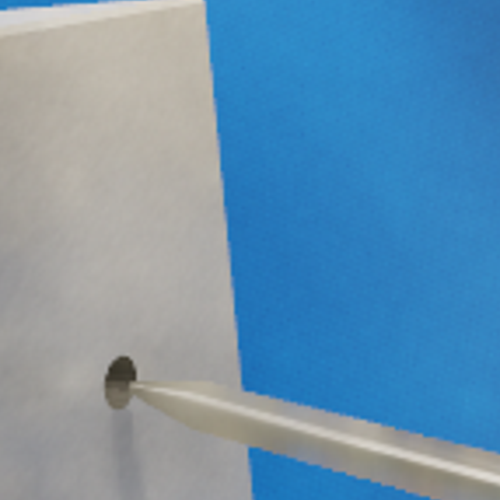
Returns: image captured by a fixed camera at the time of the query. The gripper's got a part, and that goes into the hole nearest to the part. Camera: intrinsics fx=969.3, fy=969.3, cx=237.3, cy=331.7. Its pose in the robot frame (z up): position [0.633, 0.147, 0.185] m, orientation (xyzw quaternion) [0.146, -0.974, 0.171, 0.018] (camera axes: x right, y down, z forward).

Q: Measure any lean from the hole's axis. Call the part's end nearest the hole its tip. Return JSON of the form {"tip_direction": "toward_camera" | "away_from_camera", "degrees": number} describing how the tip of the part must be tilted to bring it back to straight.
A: {"tip_direction": "toward_camera", "degrees": 9}

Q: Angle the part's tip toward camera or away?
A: toward

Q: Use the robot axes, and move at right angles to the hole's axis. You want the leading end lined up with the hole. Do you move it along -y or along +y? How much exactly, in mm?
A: 0 mm

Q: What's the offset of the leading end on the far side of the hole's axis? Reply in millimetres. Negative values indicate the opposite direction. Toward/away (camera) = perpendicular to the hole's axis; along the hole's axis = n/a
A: 0

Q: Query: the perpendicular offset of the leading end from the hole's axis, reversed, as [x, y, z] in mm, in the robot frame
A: [-0.1, -0.4, -0.1]

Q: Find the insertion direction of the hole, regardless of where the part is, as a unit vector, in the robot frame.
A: [0.88, 0.00, -0.48]

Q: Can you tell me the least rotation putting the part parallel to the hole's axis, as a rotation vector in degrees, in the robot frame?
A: [4, -7, 7]

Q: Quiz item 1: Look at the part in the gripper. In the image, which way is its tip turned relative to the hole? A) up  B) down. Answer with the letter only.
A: A

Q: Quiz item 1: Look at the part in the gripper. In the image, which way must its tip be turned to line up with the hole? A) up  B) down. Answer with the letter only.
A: B

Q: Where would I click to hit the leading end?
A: (133, 387)

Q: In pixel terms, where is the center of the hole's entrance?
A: (120, 382)

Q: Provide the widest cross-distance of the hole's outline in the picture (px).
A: 55

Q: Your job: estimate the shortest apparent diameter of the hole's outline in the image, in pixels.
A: 31

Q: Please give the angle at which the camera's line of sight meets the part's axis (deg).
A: 47

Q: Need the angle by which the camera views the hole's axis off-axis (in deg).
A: 56

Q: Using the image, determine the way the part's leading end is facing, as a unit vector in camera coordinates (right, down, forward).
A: [-0.78, -0.16, 0.61]

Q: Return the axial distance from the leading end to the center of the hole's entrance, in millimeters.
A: 2

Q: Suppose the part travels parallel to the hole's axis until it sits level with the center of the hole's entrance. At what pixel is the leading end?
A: (118, 385)
